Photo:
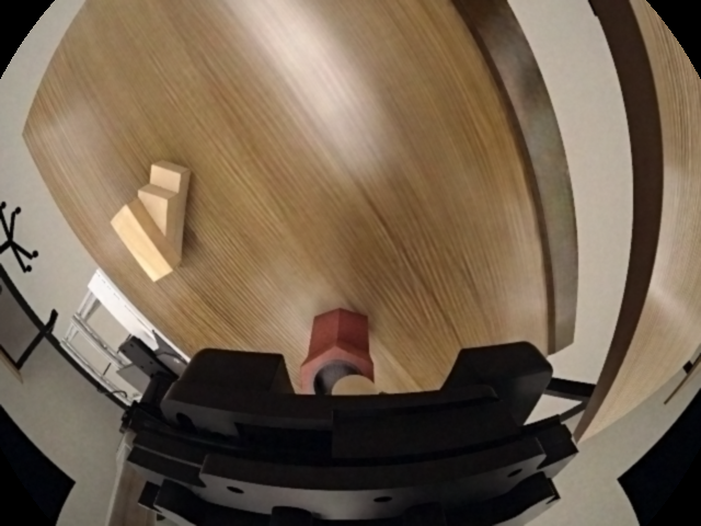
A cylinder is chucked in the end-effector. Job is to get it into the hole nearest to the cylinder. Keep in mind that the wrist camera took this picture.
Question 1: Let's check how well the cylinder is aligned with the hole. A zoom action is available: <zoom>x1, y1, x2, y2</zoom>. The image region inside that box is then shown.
<zoom>310, 310, 440, 440</zoom>
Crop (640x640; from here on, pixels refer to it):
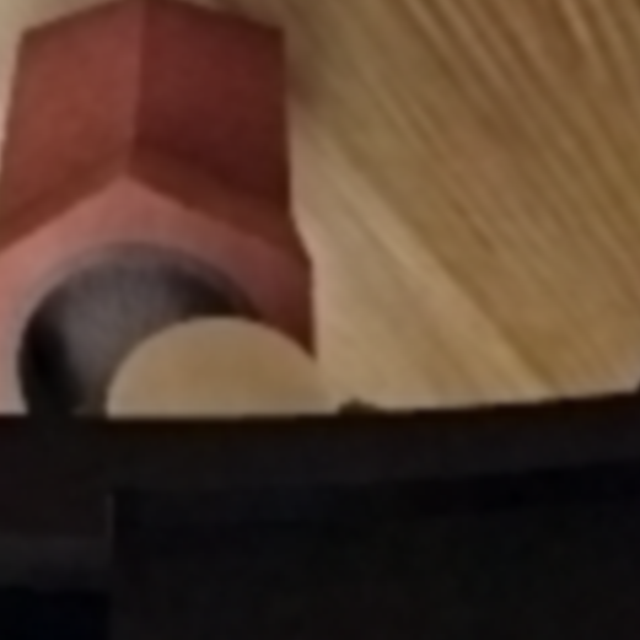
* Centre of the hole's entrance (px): x=137, y=373
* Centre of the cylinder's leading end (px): x=220, y=417
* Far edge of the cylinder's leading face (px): x=218, y=512
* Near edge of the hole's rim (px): x=137, y=257
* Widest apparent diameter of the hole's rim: 241 px
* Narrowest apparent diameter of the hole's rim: 220 px
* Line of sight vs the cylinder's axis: 28°
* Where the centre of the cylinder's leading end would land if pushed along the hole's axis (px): x=217, y=387
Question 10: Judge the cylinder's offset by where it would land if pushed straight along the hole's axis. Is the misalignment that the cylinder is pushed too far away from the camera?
Yes
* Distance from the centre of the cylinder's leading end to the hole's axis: 11.1 mm
